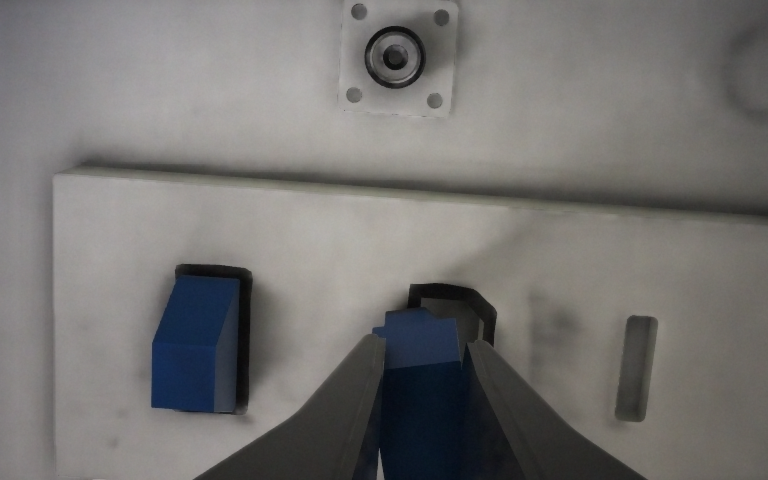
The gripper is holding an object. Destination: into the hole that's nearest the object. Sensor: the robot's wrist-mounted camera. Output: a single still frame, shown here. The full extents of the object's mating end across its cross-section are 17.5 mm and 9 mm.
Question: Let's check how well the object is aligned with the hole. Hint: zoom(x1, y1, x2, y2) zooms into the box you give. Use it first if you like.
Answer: zoom(290, 220, 540, 470)
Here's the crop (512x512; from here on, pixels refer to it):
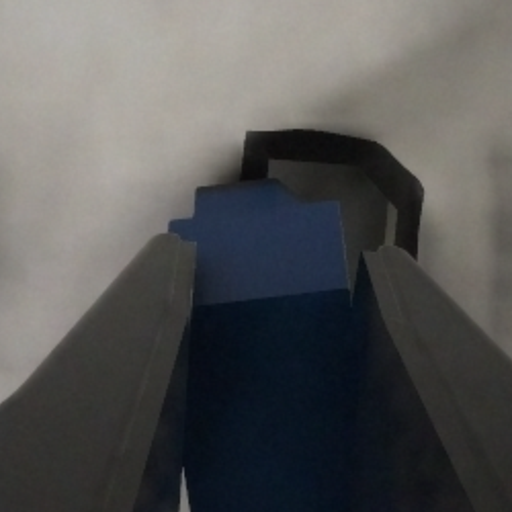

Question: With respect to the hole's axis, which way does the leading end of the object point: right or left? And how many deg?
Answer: Right, 0.3°

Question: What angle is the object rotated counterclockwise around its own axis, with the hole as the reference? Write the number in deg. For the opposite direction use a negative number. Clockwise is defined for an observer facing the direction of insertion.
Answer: 12.0

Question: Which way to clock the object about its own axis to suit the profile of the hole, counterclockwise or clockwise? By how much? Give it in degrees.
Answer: Clockwise, 12.0°

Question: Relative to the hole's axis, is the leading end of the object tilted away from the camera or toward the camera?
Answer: Toward

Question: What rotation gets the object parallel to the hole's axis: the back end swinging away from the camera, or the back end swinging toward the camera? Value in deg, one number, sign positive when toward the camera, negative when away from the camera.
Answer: 4.0

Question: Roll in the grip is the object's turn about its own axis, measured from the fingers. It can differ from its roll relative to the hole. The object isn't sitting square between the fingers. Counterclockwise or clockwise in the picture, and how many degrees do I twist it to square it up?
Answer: Clockwise, 11.4°

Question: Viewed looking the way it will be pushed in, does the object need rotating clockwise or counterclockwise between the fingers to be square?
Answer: clockwise

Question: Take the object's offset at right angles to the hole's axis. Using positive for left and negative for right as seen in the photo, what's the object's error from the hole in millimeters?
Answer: +4.0 mm

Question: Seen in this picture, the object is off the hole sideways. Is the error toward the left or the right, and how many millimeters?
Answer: Toward the left, 4.0 mm
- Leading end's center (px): [272, 289]
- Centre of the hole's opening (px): [325, 281]
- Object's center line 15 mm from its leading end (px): [273, 380]
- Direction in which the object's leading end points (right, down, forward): [0.03, -0.27, 0.96]
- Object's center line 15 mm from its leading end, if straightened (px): [274, 365]
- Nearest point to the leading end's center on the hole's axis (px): [326, 290]
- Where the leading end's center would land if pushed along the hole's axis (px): [271, 280]
